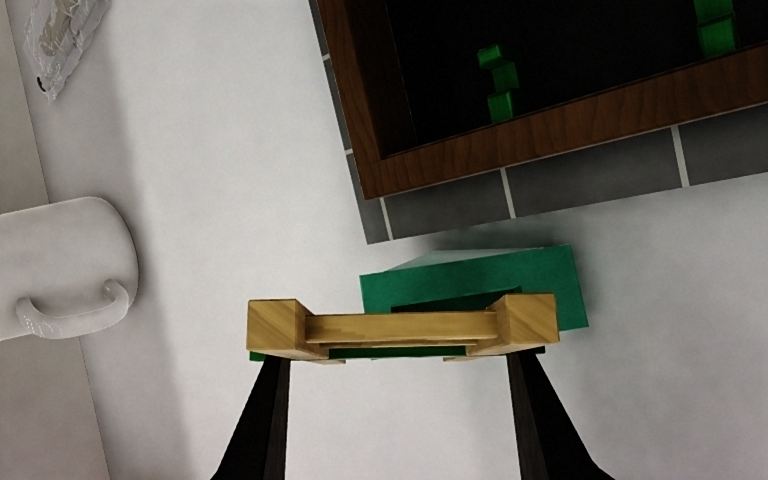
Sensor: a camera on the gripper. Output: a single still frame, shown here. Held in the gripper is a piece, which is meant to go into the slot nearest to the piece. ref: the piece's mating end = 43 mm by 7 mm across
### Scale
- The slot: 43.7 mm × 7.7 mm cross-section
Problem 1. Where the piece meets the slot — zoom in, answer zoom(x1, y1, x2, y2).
zoom(140, 20, 600, 480)
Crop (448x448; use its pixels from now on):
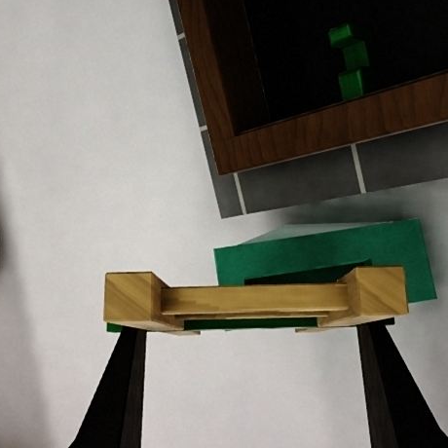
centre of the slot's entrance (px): (309, 279)
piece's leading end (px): (247, 322)
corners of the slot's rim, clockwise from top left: (243, 277), (370, 258), (375, 280), (247, 300)
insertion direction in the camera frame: [0.01, 0.20, 0.98]
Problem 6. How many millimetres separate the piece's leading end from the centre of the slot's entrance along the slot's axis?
Can't tell exactly from nearly end-on: probably 9 to 27 mm. A look from the side would settle it.
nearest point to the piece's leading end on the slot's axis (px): (314, 275)
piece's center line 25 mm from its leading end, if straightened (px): (248, 322)
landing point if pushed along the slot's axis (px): (247, 322)
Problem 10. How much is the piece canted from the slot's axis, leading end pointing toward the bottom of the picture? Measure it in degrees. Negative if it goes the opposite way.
3
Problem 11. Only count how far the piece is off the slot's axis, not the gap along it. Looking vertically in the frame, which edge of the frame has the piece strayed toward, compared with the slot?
The bottom edge
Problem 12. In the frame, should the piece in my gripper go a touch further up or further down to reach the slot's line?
up
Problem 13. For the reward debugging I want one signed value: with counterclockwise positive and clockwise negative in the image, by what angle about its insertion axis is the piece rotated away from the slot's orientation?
-7°
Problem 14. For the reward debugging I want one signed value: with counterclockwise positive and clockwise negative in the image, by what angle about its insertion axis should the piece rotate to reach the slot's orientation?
7°
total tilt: 3°
